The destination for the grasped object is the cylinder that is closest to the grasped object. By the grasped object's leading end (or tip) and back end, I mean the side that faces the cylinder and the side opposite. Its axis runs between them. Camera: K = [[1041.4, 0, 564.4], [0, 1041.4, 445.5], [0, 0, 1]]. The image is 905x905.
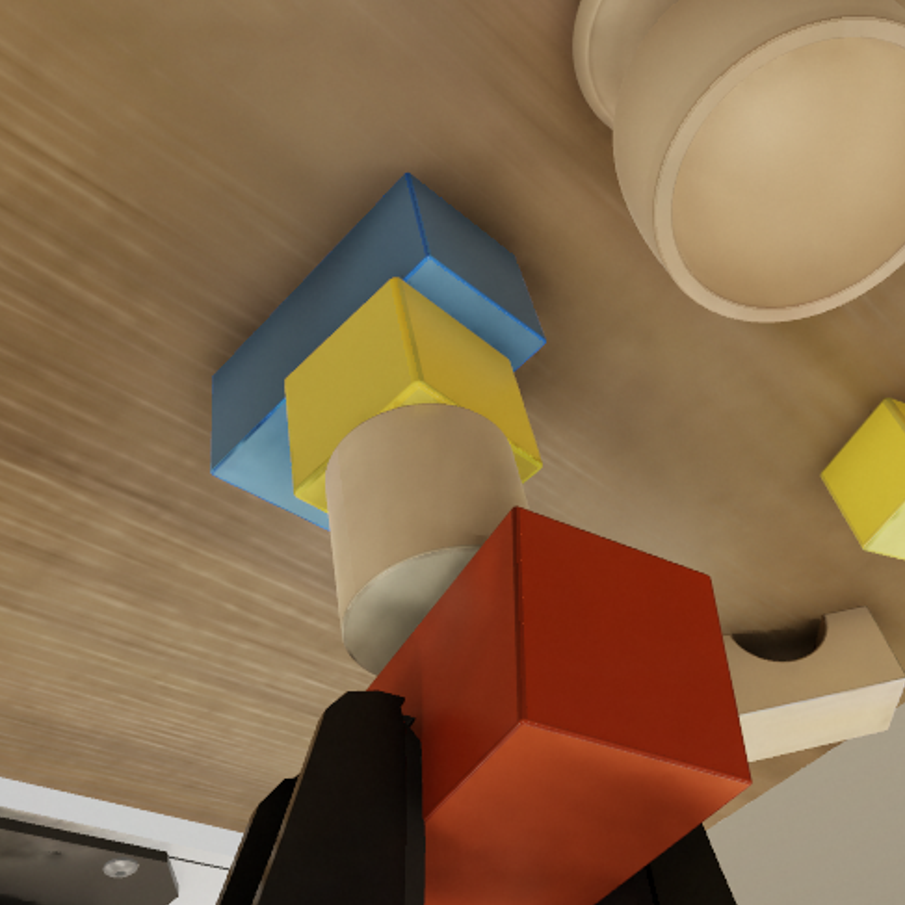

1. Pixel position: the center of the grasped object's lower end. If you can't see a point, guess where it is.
(498, 671)
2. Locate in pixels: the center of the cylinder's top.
(450, 621)
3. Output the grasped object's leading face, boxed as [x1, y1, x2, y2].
[314, 502, 714, 794]
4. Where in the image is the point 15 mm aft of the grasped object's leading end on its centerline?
(500, 769)
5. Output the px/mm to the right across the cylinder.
7.3
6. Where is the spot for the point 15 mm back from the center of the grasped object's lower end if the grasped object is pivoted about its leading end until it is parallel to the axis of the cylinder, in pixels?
(520, 767)
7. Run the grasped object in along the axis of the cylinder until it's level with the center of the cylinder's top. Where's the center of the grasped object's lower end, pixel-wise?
(490, 634)
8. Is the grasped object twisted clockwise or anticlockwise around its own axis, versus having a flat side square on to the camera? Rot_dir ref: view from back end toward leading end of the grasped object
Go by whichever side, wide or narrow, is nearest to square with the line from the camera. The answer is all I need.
Clockwise
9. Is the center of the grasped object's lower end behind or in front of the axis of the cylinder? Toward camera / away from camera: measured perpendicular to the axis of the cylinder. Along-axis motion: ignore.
Behind
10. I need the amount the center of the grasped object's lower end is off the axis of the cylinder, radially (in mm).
7.2
